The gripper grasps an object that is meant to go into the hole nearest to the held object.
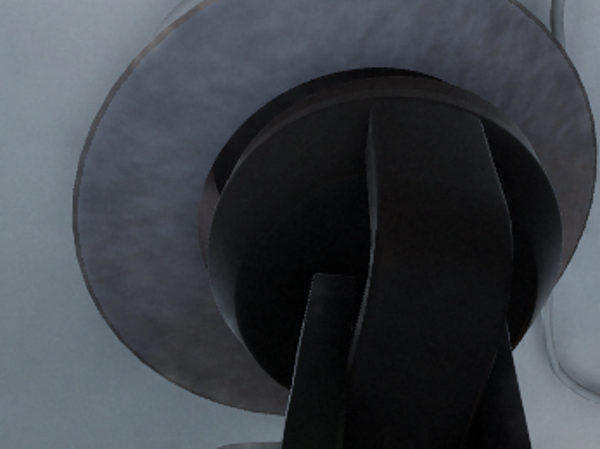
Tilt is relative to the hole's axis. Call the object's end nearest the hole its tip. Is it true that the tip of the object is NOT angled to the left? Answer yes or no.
yes
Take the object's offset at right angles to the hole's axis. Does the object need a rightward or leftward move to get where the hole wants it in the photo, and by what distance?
Leftward, 5 mm
